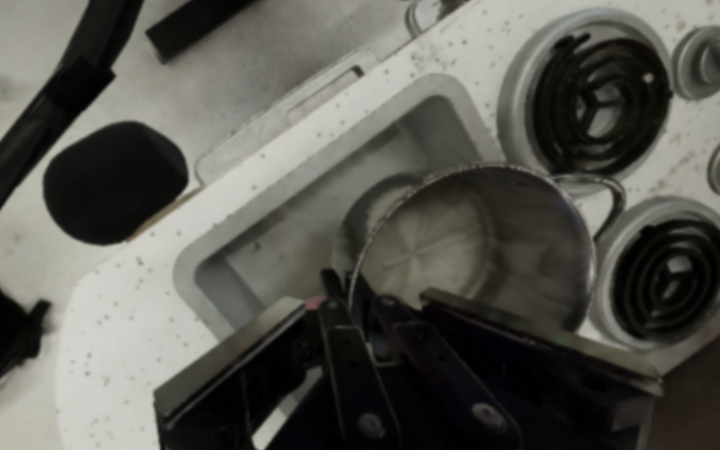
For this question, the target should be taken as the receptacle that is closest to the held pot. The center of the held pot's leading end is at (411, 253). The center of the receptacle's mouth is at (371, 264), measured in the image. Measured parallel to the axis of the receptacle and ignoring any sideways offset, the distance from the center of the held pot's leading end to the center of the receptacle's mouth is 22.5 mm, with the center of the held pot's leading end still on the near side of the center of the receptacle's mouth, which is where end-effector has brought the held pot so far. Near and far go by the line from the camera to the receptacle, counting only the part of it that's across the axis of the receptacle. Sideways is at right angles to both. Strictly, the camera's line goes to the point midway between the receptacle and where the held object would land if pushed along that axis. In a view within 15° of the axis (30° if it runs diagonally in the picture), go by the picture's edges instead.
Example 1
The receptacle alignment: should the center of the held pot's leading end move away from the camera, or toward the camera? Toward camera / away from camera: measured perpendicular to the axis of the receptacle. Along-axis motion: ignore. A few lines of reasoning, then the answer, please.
Leading end at (411, 253), receptacle at (371, 264)
Gap along the axis ≈ 22.5 mm
Pushed straight in, it lands at (396, 243)
Its miss has a component of 6.0 px away from the camera
Scale that way ≈ 1.21 px/mm
Offset = 6.0 / 1.21 = 5.0 mm
=> Toward
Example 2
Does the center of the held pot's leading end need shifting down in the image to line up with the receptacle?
Yes
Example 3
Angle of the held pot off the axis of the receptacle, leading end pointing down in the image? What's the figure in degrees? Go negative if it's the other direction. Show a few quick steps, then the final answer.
Leading end at (411, 253)
50 mm back along its center line: (460, 286)
If it were straight, that would be at (460, 285)
The difference has a component of 0.6 px down in the image
At about 1.93 px/mm, that's 0.6 / 1.93 = 0.3 mm
Its back end leans asin(0.3 / 50) = 0° that way
=> 0
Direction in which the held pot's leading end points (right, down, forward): [-0.11, -0.17, 0.98]
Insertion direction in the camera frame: [-0.11, -0.16, 0.98]
